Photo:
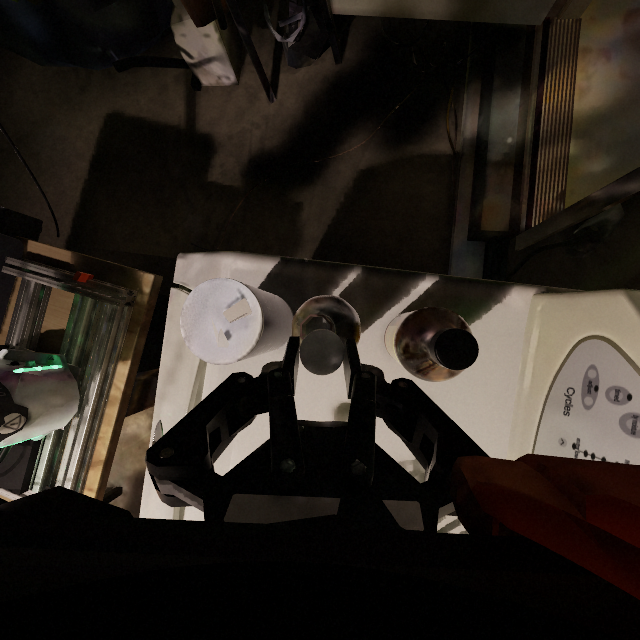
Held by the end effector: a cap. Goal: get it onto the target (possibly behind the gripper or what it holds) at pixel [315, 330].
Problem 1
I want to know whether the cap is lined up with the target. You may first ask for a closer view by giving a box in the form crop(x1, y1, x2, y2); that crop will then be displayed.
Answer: crop(250, 260, 390, 400)
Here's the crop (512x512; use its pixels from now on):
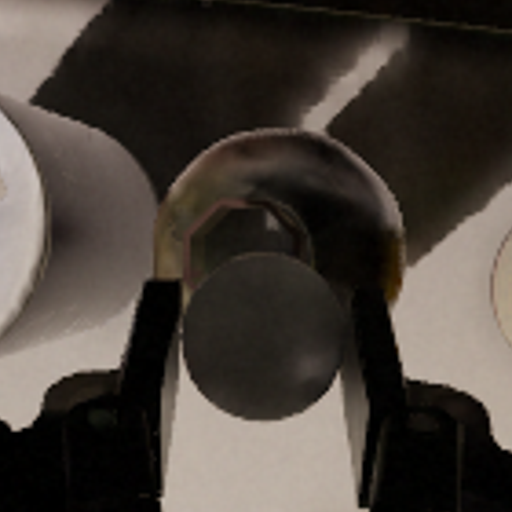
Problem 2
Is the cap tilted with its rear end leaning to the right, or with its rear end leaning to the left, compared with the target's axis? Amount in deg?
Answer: Right, 9°
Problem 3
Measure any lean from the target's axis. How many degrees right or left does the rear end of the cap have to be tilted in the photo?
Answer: 9° left.
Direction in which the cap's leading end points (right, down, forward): [-0.03, 0.02, 1.00]
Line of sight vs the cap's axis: 5°
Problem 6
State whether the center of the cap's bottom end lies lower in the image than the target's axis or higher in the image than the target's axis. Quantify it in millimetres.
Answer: Lower, 14.0 mm
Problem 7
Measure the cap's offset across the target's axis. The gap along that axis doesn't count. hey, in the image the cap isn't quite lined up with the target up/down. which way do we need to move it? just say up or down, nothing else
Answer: up
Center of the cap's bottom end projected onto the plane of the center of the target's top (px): (265,327)
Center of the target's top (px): (241,257)
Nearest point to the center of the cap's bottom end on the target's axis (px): (236,258)
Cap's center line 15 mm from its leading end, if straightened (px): (251,336)
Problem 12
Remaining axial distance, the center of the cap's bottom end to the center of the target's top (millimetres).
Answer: Hard to tell when looking along the axis: roughly 0 to 22 mm. A look from the side would help.
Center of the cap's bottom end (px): (262,329)
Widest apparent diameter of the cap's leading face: 158 px
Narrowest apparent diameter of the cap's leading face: 155 px
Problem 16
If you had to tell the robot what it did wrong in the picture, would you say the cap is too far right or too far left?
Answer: I'd say it's too far right.
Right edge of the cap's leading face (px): (340,329)
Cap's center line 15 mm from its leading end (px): (264,337)
